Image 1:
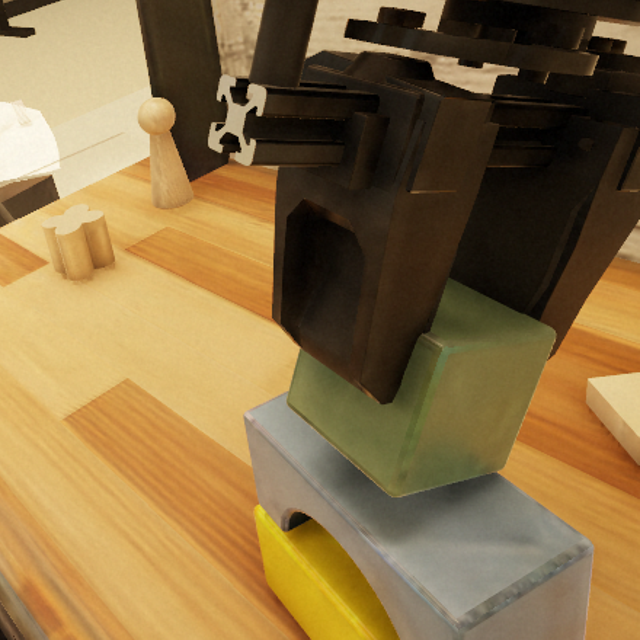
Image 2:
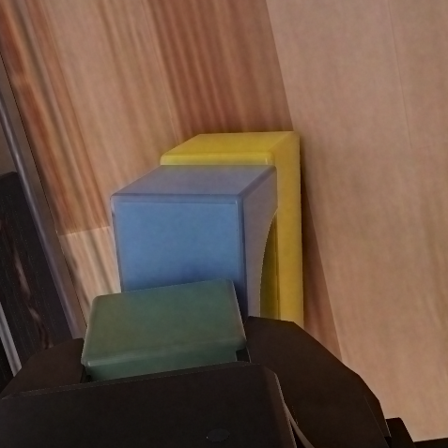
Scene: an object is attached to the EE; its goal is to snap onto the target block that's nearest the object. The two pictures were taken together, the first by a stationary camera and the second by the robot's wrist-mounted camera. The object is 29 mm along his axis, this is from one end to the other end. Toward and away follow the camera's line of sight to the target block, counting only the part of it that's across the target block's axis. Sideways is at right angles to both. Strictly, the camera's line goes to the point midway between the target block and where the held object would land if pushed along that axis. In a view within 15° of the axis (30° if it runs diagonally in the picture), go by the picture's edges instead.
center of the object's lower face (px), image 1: (389, 437)
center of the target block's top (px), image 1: (390, 465)
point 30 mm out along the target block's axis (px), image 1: (381, 340)
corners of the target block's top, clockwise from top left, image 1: (239, 411), (346, 358), (599, 541), (457, 630)
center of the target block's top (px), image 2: (183, 330)
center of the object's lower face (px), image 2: (171, 346)
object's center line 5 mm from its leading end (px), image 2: (171, 356)
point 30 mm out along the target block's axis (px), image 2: (127, 394)
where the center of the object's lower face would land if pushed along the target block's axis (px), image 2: (183, 331)
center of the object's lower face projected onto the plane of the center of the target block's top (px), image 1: (391, 466)
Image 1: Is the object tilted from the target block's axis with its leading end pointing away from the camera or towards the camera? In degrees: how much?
towards, 13°
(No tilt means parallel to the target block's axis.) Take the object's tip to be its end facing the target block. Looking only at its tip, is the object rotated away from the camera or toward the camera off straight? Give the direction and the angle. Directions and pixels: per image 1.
Toward the camera, 13°
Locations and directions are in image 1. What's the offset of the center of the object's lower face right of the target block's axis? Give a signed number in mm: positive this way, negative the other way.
+0.2
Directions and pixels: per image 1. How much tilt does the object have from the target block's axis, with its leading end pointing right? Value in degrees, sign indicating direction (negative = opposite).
-18
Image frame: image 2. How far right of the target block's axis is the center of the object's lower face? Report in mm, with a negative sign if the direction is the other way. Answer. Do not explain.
+0.2
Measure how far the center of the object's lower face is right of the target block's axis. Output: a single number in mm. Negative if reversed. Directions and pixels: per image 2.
+0.2
